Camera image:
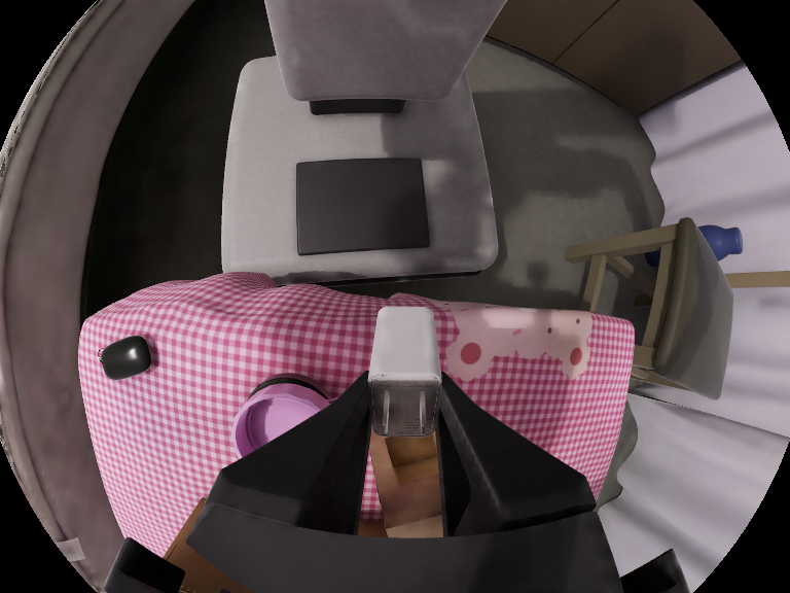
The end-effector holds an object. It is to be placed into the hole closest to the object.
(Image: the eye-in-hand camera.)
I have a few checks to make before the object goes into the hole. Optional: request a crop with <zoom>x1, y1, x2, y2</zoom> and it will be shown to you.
<zoom>310, 290, 530, 510</zoom>
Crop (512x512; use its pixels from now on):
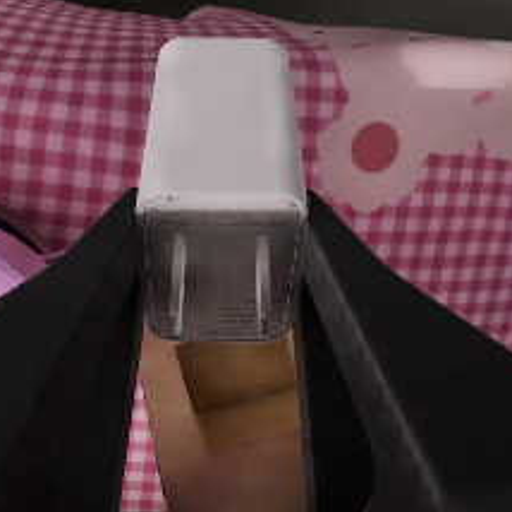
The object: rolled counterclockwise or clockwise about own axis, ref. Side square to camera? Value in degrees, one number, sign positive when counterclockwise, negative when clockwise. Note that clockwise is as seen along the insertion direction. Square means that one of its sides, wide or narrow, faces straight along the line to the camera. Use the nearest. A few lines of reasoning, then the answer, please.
Across its leading end, its midline runs from (164, 254) to (275, 255)
Square to the camera, that would run from (164, 253) to (275, 256)
So it's rolled about 0°
Final answer: 0
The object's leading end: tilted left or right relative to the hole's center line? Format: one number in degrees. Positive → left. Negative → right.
+8
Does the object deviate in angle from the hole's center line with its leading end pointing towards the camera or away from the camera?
away
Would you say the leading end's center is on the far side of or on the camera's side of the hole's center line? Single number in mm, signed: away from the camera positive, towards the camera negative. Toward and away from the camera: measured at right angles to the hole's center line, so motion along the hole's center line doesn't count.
+0.7
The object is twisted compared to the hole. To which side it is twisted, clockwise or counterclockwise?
Clockwise
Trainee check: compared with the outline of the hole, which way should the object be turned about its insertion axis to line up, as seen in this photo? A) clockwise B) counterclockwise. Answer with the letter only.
B
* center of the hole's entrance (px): (250, 375)
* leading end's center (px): (219, 255)
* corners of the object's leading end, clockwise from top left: (171, 182), (270, 183), (279, 343), (156, 341)
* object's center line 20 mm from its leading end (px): (221, 187)
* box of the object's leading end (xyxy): [156, 182, 279, 343]
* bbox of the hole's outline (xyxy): [172, 315, 350, 453]
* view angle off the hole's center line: 57°
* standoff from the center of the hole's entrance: 30.5 mm
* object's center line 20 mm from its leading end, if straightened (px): (202, 165)
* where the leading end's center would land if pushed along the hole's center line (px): (243, 375)
